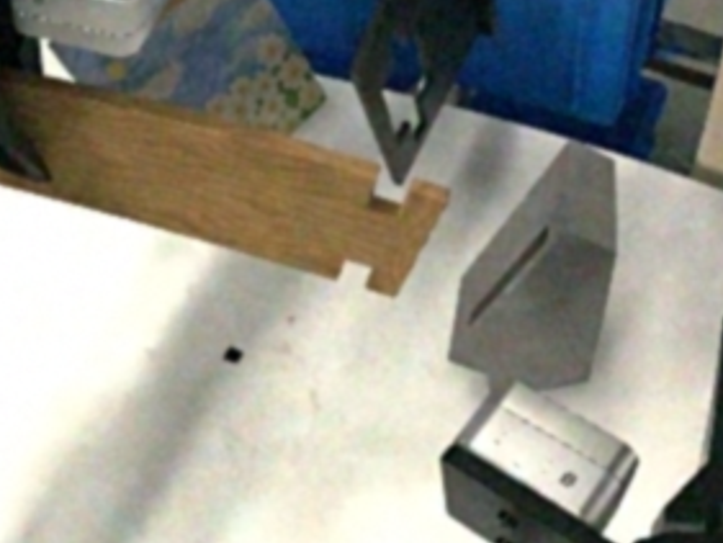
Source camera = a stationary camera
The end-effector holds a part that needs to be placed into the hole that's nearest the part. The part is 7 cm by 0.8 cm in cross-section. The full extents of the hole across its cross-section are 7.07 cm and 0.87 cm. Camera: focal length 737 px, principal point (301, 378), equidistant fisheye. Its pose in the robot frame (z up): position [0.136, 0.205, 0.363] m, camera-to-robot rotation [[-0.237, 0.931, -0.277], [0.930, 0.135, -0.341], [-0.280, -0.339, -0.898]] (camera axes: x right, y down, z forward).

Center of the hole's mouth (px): (505, 279)
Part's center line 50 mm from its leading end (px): (298, 209)
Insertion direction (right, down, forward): [0.94, 0.32, 0.10]
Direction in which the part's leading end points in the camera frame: [0.96, 0.29, 0.04]
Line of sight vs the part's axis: 82°
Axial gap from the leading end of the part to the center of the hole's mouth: 37 mm
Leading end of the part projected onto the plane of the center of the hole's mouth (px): (506, 281)

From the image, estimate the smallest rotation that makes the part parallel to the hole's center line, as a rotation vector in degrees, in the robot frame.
[-4, 0, -1]

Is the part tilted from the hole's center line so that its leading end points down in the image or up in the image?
Up

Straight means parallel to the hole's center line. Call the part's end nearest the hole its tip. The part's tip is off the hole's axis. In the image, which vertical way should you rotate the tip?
Down

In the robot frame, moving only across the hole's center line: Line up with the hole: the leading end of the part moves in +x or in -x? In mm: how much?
-x, 1 mm

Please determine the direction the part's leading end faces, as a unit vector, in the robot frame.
[0.03, 0.91, -0.40]

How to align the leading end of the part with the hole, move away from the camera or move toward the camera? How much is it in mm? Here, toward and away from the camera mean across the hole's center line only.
Hard to tell from this view: probably between 2 mm toward and 12 mm away. I'd look again from closer, or from another side.

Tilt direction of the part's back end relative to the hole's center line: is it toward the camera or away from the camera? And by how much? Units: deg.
Away, 3°

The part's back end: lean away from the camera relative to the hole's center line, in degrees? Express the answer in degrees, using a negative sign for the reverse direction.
3
